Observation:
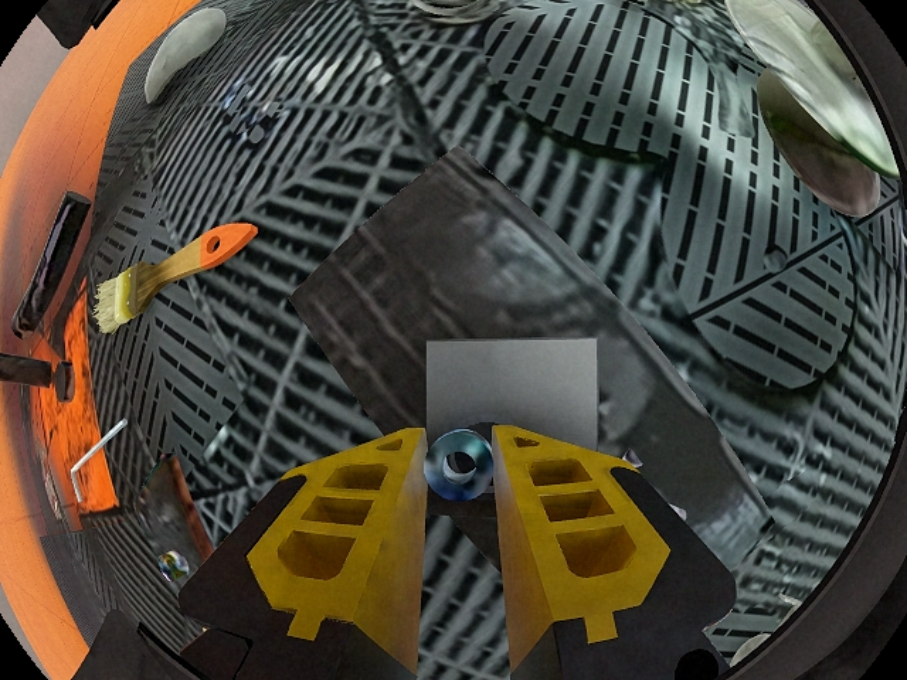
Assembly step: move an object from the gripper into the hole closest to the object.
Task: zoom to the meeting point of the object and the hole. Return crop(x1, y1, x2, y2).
crop(350, 350, 570, 570)
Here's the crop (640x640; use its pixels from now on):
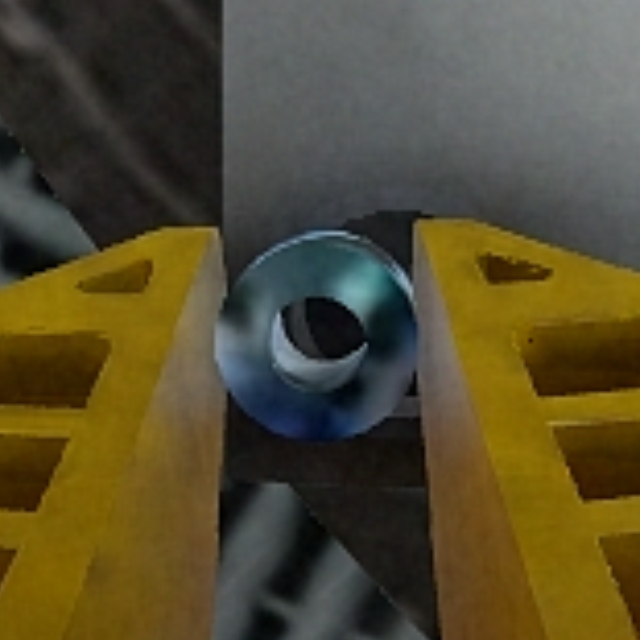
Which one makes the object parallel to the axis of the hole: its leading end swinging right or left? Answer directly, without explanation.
Right
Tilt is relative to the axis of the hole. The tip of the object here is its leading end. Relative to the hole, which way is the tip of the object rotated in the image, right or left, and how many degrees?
Left, 5 degrees
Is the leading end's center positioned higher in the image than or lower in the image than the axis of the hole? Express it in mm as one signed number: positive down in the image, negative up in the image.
-1.7
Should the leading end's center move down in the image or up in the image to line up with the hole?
Down
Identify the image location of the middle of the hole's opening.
(397, 316)
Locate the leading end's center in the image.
(326, 317)
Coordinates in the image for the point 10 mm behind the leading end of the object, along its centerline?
(319, 337)
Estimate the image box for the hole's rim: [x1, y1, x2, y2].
[291, 210, 506, 417]
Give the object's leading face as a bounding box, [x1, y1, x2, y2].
[238, 229, 416, 402]
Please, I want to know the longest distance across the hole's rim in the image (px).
217 px
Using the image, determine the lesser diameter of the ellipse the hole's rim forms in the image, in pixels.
205 px
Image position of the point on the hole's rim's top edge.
(398, 209)
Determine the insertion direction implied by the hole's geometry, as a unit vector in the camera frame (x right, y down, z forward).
[0.17, 0.09, 0.98]
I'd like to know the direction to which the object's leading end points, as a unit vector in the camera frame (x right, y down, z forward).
[0.09, 0.14, 0.99]
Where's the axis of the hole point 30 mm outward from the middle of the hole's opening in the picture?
(364, 401)
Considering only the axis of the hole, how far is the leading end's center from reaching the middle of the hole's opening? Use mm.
Can't tell exactly from nearly end-on: about 1 to 14 mm. A side view would help.
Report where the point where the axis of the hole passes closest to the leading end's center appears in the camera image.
(390, 335)
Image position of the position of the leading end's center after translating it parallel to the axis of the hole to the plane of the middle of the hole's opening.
(338, 299)
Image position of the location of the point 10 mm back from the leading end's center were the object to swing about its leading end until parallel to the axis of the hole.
(310, 342)
